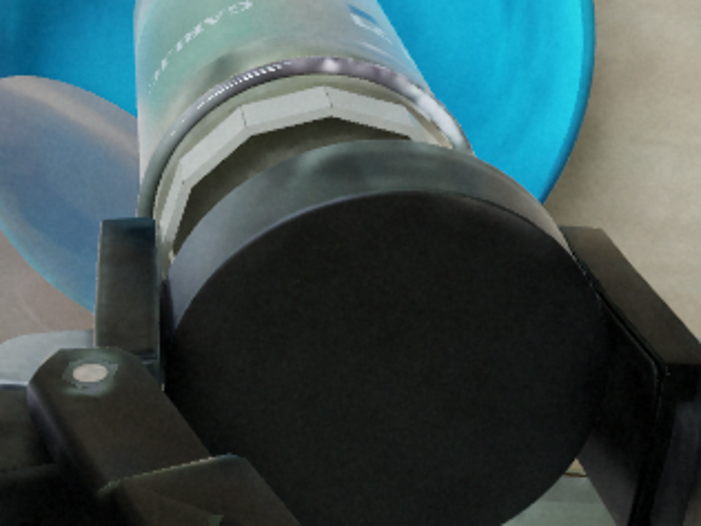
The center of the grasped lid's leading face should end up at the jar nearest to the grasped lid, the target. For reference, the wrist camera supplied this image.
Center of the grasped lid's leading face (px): (365, 330)
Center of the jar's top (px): (319, 255)
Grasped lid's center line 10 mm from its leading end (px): (381, 378)
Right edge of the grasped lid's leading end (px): (573, 268)
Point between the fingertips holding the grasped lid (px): (340, 285)
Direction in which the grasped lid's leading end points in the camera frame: [-0.01, -0.43, 0.90]
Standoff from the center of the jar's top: 24.3 mm
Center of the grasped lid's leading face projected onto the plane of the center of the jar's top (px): (333, 234)
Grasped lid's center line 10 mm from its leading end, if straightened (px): (381, 377)
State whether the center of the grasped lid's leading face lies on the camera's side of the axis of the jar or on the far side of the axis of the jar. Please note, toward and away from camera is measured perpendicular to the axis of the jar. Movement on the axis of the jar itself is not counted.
Camera's side
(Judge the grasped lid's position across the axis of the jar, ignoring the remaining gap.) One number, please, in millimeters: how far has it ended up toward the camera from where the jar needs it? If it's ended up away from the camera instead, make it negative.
+2.5 mm
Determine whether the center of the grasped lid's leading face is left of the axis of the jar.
No
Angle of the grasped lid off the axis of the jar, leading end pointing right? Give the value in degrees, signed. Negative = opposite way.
0
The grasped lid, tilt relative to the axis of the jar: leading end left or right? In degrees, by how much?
0 deg
